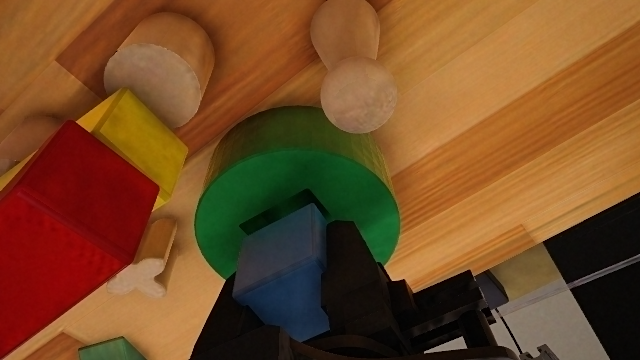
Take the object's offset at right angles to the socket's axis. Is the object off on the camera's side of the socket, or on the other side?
the camera's side
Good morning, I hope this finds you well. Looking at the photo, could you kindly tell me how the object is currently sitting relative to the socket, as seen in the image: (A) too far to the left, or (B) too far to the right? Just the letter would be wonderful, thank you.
B
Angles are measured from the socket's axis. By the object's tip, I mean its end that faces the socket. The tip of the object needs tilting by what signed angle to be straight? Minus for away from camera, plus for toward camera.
+6°
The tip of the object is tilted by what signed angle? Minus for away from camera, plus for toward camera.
-6°
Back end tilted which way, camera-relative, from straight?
Toward the camera.
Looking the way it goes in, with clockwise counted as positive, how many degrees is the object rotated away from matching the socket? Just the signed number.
+3
